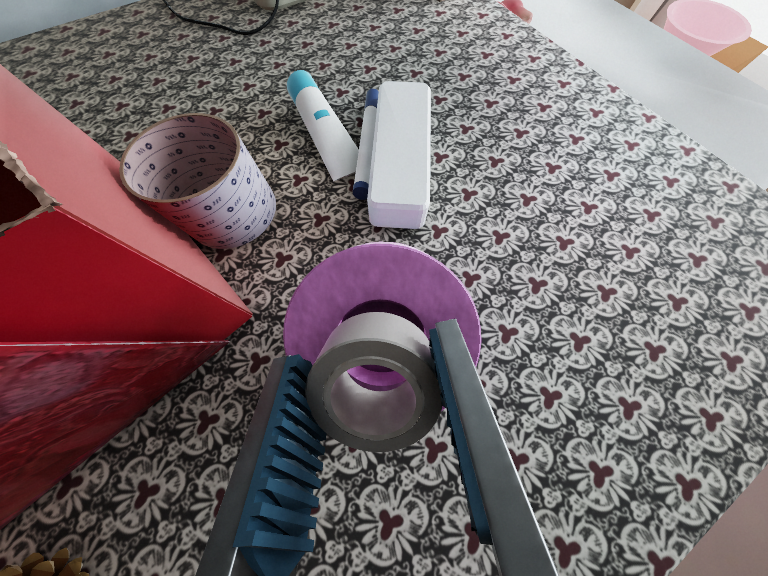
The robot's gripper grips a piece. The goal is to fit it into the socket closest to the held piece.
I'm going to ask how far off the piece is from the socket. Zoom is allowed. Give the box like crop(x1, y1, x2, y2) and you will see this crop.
crop(300, 250, 480, 430)
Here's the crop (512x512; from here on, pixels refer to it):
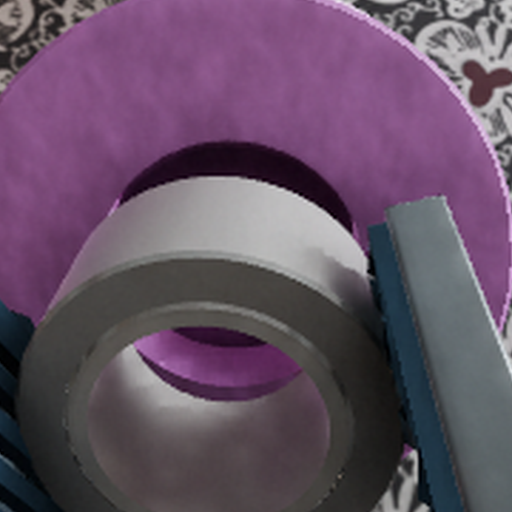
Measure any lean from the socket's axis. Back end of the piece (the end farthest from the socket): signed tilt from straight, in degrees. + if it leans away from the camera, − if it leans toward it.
5°
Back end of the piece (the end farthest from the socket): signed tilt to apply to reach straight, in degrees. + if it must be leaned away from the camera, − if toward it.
-5°
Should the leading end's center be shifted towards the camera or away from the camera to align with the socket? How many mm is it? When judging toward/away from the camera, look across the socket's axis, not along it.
Away, 2 mm
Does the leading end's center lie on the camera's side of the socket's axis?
Yes
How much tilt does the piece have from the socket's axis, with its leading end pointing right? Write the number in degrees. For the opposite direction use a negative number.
1
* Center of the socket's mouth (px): [229, 268]
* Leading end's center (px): [223, 321]
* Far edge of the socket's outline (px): [216, 385]
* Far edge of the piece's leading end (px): [208, 448]
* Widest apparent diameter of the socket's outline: 264 px
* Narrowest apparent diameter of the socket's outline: 244 px
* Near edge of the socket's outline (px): [244, 141]
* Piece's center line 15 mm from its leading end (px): [210, 404]
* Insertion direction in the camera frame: [0.04, -0.21, 0.98]
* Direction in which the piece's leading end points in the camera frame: [0.06, -0.30, 0.95]
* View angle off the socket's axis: 25 deg
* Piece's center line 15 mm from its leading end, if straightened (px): [214, 393]
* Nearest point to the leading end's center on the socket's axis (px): [222, 334]
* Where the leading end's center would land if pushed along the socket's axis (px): [230, 256]
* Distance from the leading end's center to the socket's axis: 2 mm
